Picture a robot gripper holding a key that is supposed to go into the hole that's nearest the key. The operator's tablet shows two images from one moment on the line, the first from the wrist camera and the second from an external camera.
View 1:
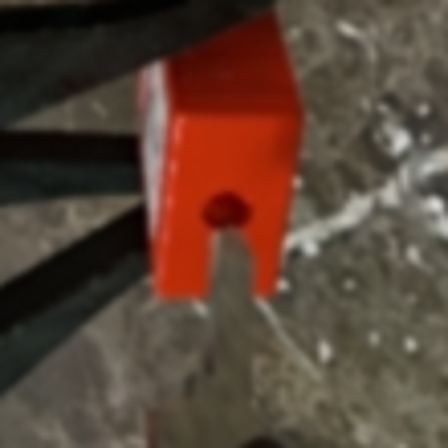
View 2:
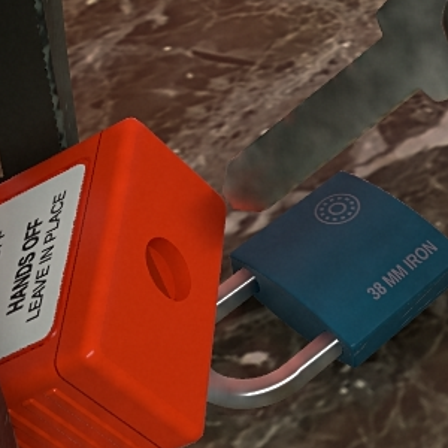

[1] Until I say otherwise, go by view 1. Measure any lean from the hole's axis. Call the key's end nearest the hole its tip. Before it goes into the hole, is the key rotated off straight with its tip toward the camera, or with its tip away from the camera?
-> It's rotated with its tip away from the camera.
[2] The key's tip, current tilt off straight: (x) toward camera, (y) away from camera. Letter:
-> y
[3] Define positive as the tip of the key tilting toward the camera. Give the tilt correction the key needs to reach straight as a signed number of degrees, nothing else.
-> 7.2
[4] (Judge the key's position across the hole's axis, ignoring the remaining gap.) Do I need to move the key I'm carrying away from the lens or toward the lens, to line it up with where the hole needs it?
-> I need to move it away from the lens.
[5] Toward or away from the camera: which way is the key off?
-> Toward the camera
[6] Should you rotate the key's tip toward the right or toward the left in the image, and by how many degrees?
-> Toward the left, 9.0°
